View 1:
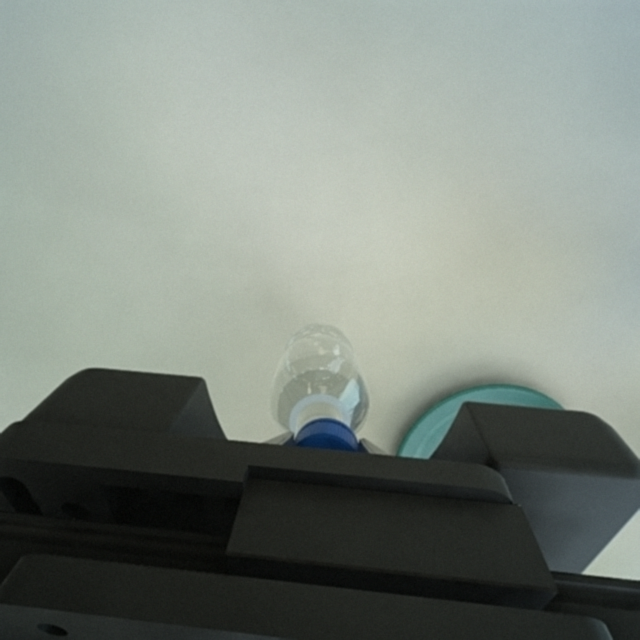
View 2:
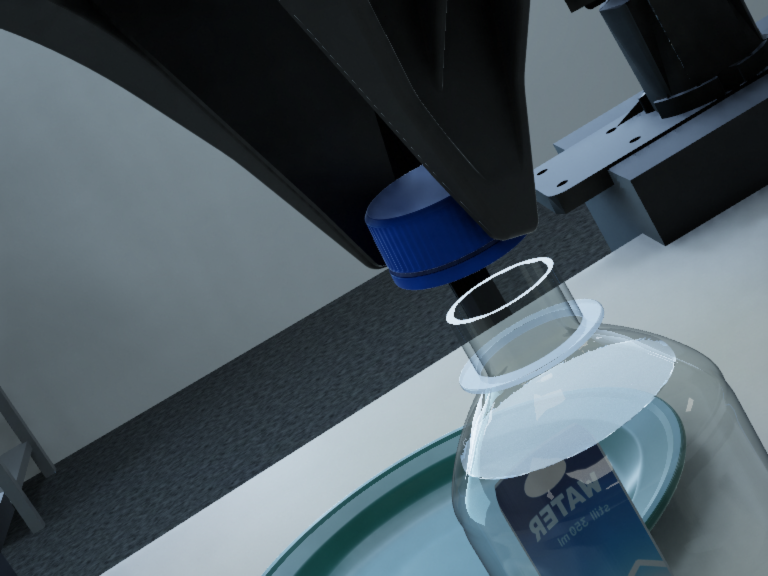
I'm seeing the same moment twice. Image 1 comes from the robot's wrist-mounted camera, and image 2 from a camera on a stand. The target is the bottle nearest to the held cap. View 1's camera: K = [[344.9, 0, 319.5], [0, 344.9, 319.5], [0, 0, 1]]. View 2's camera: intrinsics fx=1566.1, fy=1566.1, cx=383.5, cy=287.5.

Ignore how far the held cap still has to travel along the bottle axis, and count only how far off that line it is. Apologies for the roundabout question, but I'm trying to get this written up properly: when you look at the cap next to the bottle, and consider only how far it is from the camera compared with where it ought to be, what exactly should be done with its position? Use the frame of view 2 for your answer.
Move it closer to the camera
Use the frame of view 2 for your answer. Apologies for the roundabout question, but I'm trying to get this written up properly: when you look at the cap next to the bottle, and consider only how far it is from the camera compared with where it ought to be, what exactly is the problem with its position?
It's too far from the camera
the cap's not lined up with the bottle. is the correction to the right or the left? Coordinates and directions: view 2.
to the right
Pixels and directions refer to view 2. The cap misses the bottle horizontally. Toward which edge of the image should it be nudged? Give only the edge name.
right
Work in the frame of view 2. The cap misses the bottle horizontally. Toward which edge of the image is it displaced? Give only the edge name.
left
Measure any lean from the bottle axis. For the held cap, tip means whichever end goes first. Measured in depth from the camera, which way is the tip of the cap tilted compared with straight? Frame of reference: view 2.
Away from the camera
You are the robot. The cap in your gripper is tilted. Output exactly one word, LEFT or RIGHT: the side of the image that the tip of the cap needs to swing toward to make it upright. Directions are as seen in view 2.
RIGHT
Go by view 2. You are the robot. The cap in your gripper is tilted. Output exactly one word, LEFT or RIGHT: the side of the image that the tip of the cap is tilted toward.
LEFT
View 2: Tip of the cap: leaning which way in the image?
Left
